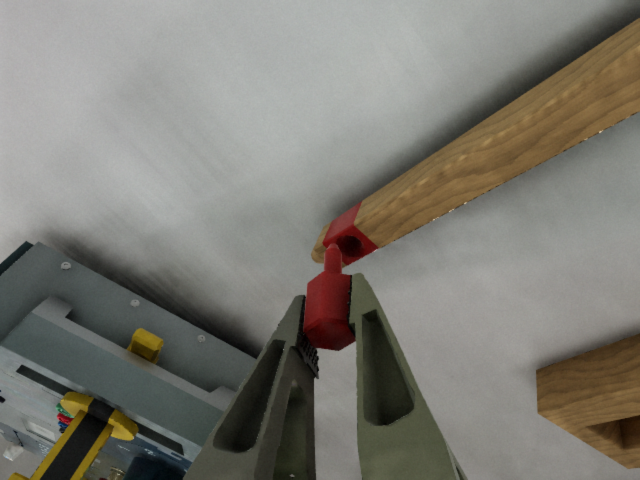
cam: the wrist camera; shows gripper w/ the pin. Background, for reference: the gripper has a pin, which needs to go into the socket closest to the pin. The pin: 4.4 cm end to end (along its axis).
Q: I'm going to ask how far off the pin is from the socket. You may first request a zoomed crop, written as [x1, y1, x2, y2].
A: [280, 200, 410, 330]
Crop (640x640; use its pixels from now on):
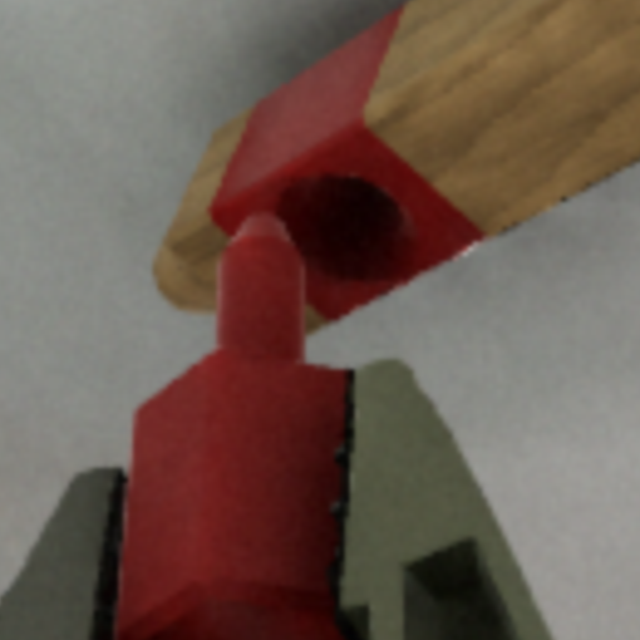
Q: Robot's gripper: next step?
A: Swing the pin's rear end 15 degrees left and 7 degrees to the far side, pivoting on its leading end. Move the pin 6.7 mm right and 2.1 mm to the far side. Then push it straight in.
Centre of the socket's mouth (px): (346, 229)
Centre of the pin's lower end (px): (262, 225)
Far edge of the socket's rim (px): (329, 270)
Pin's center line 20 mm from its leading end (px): (258, 405)
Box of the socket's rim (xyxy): [281, 179, 412, 277]
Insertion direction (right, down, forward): [0.31, -0.68, 0.67]
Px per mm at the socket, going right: 11.8
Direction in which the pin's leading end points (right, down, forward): [0.04, -0.67, 0.74]
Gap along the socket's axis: 5.0 mm
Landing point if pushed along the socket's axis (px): (279, 184)
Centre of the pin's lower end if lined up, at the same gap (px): (331, 270)
